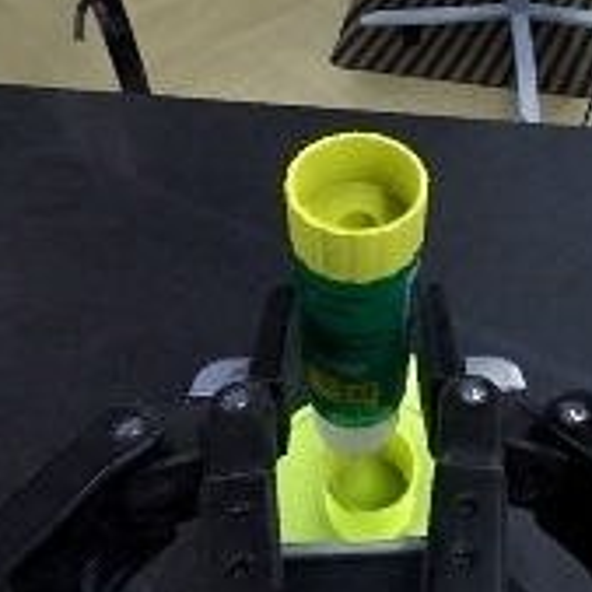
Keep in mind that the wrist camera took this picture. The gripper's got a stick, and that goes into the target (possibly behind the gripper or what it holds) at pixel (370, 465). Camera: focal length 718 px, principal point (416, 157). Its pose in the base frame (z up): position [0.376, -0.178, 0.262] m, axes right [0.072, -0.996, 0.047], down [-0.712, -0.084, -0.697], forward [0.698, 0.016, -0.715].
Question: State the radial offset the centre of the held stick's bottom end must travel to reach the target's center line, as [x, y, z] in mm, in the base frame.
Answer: [-10.6, -5.7, 0.0]
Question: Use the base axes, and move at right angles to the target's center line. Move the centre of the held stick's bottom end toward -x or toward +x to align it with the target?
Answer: -x
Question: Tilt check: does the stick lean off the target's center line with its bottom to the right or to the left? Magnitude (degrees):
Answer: 1° left
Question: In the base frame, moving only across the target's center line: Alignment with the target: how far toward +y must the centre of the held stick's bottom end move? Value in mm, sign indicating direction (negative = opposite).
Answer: -6
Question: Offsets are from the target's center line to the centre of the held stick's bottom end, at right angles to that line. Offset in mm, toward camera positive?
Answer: -11 mm
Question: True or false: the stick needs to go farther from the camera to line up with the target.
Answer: False
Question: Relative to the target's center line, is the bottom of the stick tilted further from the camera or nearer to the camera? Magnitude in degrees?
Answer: 1° nearer
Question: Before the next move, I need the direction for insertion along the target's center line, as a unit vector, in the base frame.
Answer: [0.00, 0.00, -1.00]
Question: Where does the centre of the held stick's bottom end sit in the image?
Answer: (356, 418)
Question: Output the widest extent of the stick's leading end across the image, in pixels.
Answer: 79
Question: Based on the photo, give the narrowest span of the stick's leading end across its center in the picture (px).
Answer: 74
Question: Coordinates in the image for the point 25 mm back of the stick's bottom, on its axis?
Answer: (356, 379)
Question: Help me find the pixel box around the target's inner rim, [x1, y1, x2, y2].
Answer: [326, 423, 414, 512]
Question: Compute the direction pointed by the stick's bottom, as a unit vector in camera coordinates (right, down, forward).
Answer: [-0.06, 0.71, 0.70]
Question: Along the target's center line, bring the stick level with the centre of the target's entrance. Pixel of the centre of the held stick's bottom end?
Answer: (357, 431)
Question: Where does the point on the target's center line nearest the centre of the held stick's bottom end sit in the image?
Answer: (370, 453)
